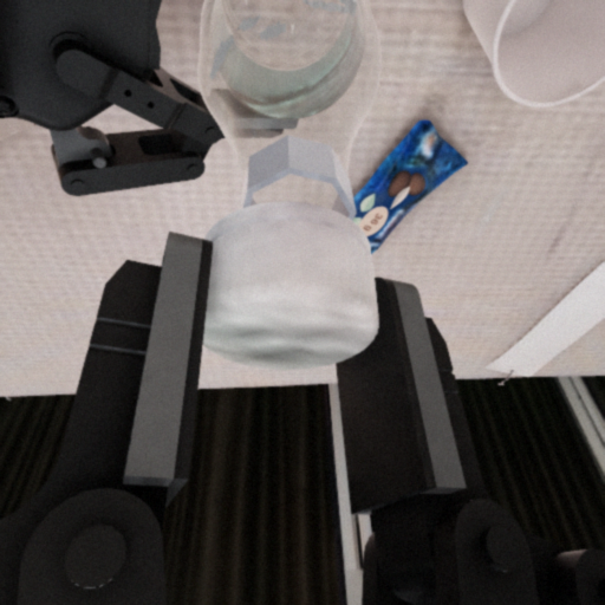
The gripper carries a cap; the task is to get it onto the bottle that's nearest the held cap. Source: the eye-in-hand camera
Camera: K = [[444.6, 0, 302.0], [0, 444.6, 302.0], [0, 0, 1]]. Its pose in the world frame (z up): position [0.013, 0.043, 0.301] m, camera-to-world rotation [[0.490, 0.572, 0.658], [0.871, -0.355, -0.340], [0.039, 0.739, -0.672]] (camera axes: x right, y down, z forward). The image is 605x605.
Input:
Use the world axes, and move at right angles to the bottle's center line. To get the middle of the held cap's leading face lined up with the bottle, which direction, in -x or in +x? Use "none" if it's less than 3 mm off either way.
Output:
+x
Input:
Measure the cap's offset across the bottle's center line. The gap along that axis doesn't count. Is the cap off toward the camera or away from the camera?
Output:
toward the camera
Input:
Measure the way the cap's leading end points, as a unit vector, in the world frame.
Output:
[-0.18, 0.13, -0.97]
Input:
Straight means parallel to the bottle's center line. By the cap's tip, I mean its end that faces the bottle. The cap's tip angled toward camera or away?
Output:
toward
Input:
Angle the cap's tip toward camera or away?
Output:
away
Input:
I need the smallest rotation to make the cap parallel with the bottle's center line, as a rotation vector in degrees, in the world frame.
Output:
[-8, -10, 0]
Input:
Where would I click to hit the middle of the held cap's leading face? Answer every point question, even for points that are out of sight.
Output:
(287, 257)
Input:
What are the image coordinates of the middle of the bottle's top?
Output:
(297, 219)
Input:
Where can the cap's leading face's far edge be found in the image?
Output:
(289, 299)
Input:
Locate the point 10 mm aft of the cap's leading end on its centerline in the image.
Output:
(286, 304)
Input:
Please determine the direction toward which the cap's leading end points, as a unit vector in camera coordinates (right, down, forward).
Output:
[-0.01, -0.87, 0.49]
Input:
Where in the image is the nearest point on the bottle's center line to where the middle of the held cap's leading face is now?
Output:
(299, 273)
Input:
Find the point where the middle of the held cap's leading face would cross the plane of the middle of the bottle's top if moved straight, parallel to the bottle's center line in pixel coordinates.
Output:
(285, 203)
